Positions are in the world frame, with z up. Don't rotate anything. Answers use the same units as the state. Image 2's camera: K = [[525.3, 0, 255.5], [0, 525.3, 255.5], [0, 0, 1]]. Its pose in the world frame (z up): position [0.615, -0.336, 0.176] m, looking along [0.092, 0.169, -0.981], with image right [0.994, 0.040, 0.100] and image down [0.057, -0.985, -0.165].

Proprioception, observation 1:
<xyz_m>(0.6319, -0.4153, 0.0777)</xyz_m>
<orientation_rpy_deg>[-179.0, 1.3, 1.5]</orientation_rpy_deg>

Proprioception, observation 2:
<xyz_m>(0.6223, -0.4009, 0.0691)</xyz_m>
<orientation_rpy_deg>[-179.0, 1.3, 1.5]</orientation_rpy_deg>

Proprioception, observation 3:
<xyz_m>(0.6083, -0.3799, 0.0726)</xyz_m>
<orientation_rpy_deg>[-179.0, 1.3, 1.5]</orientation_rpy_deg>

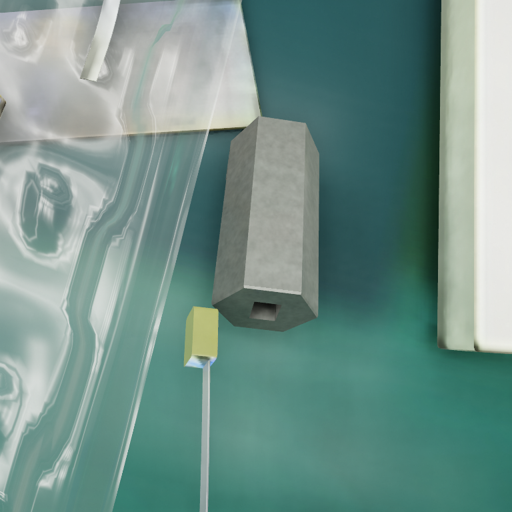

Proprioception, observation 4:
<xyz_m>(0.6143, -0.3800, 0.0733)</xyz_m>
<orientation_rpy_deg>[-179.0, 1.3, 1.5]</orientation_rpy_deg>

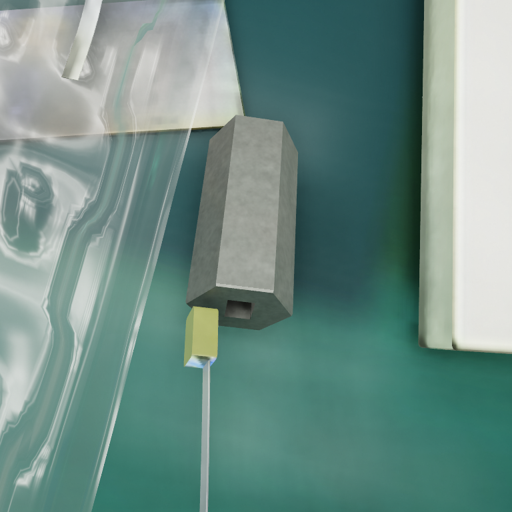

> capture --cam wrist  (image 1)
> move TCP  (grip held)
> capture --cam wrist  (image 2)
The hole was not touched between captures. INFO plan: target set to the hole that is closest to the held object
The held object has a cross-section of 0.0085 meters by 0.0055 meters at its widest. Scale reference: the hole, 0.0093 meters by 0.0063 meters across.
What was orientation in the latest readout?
[-179.0, 1.3, 1.5]
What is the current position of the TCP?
(0.6143, -0.3800, 0.0733)
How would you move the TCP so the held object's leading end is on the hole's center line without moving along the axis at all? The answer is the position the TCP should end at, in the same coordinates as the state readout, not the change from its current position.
(0.6227, -0.3816, 0.0705)
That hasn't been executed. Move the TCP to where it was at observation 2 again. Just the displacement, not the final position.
(0.0080, -0.0209, -0.0042)
